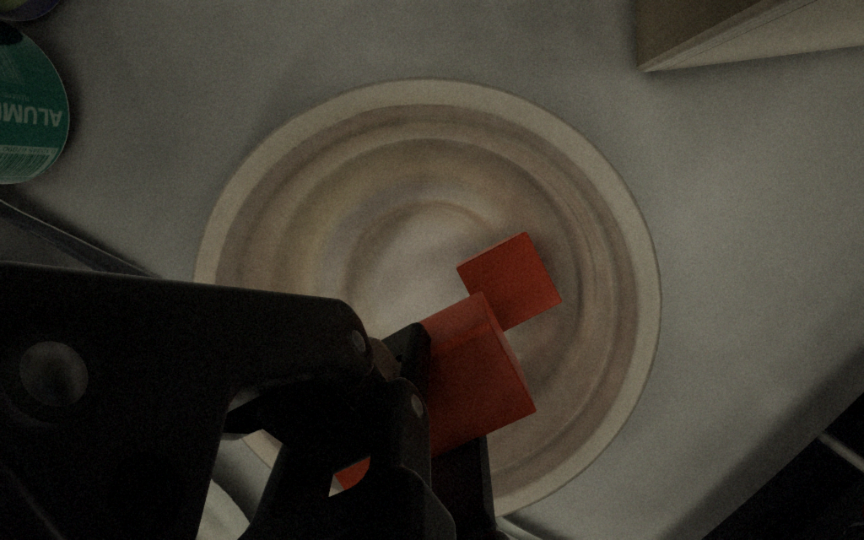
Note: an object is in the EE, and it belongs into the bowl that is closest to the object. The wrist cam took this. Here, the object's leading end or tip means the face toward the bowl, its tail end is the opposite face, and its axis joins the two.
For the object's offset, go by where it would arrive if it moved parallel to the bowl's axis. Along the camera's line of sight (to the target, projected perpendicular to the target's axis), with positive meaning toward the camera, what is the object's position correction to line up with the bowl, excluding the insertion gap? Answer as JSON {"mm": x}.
{"mm": 13.6}

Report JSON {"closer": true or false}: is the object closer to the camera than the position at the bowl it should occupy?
{"closer": false}

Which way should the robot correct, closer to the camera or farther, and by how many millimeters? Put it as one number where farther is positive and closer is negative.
-13.6 mm
